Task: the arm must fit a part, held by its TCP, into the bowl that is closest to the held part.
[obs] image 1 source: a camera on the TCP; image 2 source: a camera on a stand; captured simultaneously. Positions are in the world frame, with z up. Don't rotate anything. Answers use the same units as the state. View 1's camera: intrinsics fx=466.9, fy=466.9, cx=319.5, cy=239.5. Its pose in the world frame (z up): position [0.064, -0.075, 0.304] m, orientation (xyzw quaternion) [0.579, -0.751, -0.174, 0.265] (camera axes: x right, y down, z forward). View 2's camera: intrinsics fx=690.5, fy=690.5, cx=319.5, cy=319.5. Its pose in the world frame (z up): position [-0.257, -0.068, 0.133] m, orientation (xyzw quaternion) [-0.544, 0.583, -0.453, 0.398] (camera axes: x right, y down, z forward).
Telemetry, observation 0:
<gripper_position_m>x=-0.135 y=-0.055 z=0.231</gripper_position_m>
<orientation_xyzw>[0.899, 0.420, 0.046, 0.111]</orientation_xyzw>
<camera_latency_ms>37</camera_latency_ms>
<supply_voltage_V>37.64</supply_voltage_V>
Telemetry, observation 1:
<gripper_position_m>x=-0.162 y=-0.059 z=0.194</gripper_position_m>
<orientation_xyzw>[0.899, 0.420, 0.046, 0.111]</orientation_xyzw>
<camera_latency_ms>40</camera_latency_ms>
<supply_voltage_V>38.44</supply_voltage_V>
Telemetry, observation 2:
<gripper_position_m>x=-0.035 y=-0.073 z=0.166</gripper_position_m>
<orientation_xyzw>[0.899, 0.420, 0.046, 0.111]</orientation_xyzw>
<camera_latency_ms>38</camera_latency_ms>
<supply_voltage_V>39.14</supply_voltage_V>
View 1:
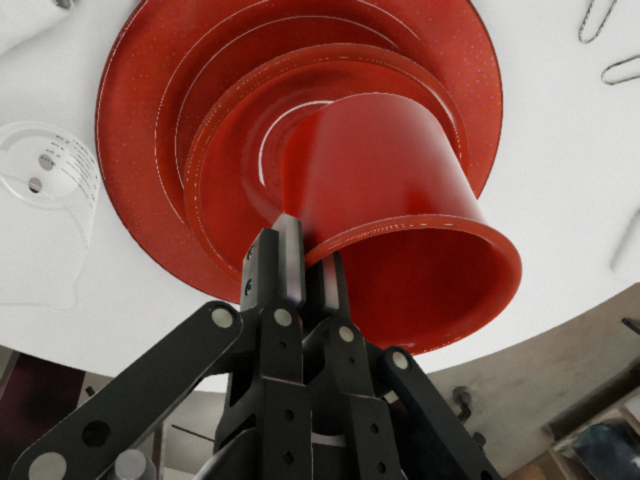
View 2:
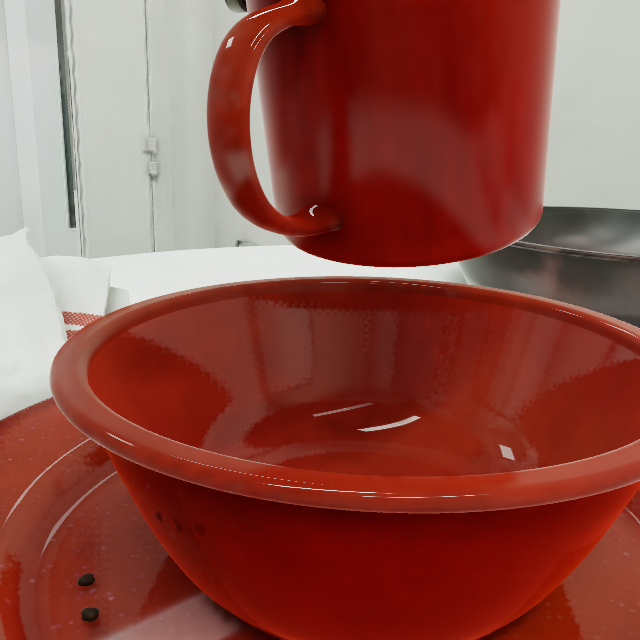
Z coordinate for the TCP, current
0.166
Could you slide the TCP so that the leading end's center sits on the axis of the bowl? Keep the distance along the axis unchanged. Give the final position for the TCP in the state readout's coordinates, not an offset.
x=-0.067 y=-0.058 z=0.166
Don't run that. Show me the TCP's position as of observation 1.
x=-0.162 y=-0.059 z=0.194
